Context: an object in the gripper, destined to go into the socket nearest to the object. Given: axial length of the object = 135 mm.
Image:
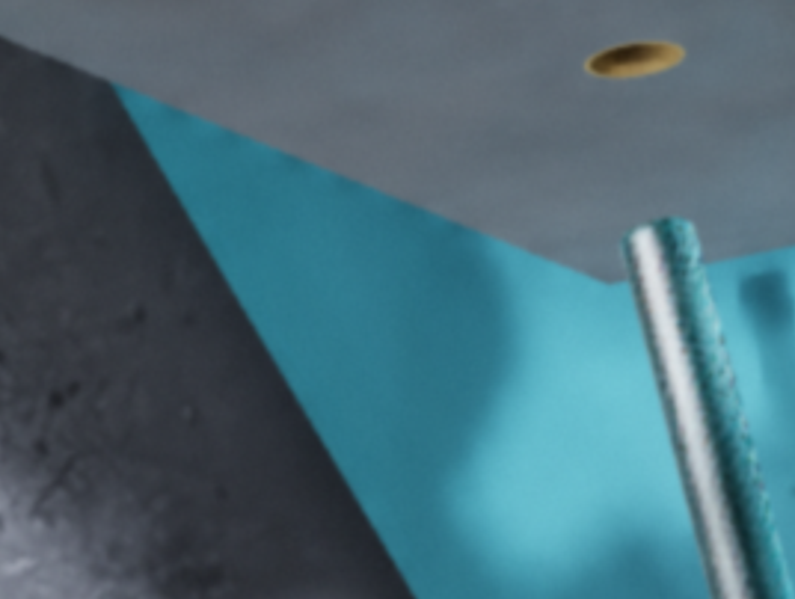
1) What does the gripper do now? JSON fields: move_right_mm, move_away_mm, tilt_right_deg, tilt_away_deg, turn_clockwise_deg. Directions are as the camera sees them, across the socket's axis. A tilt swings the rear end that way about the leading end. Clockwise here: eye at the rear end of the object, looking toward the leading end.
{"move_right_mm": 0.3, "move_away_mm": -3.4, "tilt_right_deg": -6, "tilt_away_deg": 1, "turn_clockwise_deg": 0}
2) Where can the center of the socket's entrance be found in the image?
[635, 60]
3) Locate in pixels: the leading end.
[654, 228]
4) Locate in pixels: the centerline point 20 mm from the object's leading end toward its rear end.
[729, 512]
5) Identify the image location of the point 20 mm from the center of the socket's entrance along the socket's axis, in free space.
[677, 349]
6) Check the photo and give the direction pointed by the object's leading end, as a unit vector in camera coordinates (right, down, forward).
[-0.26, -0.94, 0.21]
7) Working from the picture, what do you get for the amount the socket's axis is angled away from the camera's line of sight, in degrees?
70 degrees
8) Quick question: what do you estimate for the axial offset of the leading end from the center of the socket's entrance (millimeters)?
10.9 mm
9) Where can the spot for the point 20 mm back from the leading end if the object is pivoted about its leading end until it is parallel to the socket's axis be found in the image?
[697, 520]
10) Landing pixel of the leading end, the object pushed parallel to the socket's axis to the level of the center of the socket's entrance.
[632, 77]
